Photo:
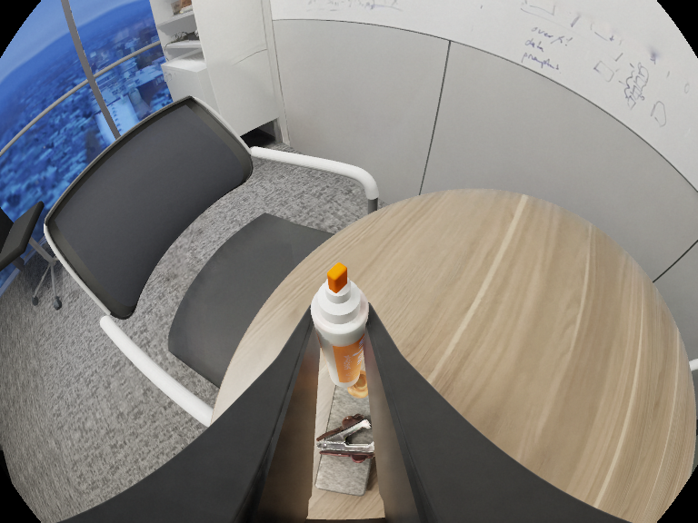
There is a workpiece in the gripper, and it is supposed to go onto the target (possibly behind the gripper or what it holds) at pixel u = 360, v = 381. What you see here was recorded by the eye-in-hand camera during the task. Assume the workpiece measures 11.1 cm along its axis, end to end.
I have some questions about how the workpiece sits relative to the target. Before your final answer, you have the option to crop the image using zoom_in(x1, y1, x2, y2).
zoom_in(300, 320, 400, 420)
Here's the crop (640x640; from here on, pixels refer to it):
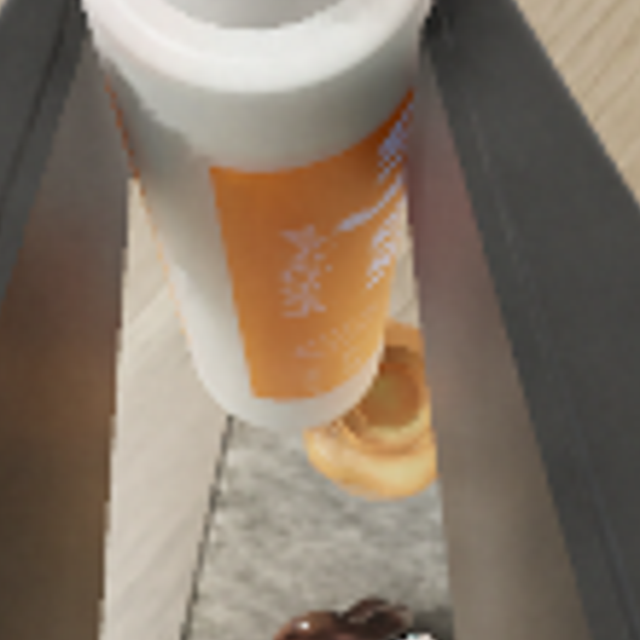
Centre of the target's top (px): (390, 395)
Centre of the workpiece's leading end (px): (287, 342)
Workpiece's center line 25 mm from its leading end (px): (282, 277)
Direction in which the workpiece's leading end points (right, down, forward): [0.00, 0.58, 0.81]
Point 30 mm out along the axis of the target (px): (402, 339)
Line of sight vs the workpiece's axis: 12.5°

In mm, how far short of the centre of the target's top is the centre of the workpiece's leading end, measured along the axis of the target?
Can't tell exactly when looking along the axis: about 5 to 24 mm. A side view would settle it.
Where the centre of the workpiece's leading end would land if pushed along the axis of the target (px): (289, 361)

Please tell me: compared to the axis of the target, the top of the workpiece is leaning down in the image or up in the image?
Up

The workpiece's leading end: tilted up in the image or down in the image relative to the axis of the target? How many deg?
1.7° down

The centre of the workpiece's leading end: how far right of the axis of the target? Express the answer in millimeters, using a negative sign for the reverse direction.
-9.9

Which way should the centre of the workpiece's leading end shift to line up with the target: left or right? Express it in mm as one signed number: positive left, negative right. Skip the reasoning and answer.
-9.9

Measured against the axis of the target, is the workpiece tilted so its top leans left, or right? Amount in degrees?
0.3° right

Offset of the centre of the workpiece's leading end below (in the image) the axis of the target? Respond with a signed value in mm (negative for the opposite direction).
-3.6

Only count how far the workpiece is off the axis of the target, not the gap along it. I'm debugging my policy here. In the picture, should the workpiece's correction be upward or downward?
Downward
